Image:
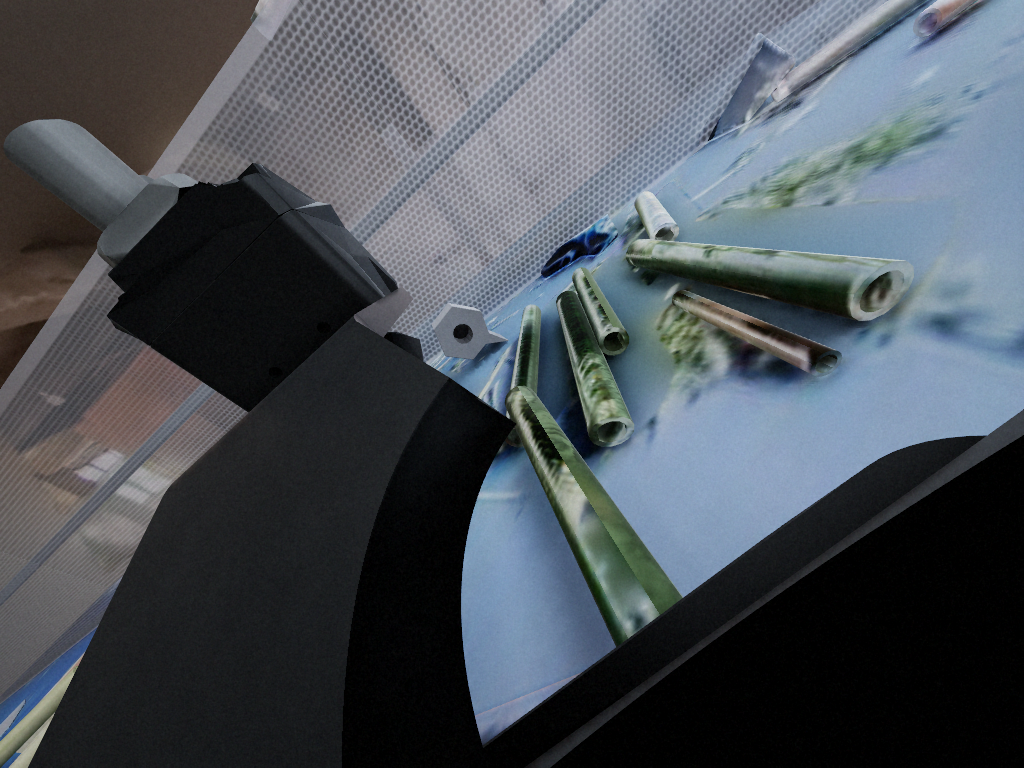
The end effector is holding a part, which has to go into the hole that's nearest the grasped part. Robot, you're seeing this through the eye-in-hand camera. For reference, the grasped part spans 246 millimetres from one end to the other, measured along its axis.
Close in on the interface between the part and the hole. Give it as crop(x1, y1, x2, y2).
crop(390, 280, 610, 500)
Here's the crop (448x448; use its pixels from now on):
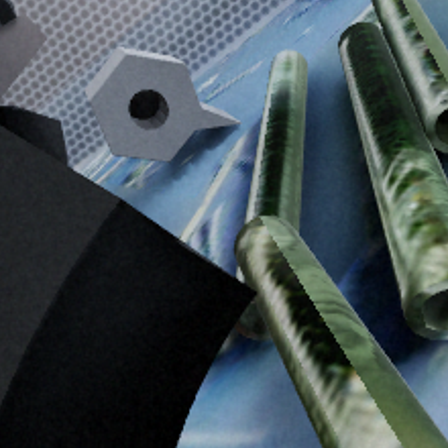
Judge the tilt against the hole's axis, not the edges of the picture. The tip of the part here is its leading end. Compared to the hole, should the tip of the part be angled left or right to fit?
Left.
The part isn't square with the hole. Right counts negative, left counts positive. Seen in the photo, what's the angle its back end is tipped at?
4°
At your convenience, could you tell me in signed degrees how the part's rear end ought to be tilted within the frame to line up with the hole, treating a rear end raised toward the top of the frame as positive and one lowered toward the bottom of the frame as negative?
+3°
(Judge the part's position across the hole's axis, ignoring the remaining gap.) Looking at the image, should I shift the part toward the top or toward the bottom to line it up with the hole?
Shift it toward the top of the image.
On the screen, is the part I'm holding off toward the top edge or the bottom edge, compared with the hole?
bottom
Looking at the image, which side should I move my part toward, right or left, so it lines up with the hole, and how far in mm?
Left, 8.7 mm
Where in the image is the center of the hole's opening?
(148, 109)
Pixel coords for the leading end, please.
(266, 246)
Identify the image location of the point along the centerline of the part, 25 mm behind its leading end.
(285, 278)
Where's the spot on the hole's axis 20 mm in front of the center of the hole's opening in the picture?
(153, 115)
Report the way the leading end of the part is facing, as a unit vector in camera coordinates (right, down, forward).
[-0.22, -0.37, 0.90]
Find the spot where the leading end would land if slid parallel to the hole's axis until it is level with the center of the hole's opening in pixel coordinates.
(162, 125)
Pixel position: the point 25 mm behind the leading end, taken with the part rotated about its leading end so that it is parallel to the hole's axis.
(290, 274)
